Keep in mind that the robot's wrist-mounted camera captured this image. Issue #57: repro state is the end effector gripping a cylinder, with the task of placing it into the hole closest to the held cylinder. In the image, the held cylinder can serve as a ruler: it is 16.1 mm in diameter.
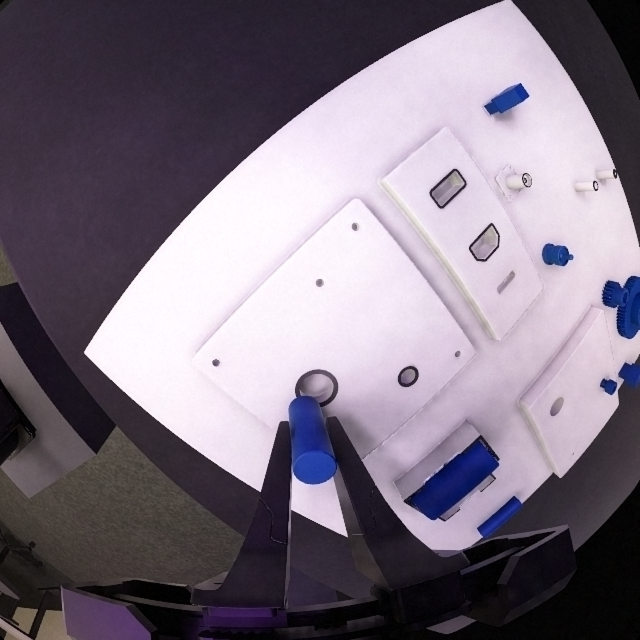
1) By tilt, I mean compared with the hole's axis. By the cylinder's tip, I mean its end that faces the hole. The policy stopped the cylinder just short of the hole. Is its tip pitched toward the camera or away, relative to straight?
Its tip is pitched away from the camera.
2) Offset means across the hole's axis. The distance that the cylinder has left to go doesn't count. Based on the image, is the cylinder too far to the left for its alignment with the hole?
Yes
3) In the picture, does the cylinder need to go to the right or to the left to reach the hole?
It needs to go to the right.
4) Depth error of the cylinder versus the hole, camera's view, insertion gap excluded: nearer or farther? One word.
farther
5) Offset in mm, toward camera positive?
-7.9 mm
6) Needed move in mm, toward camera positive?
7.9 mm
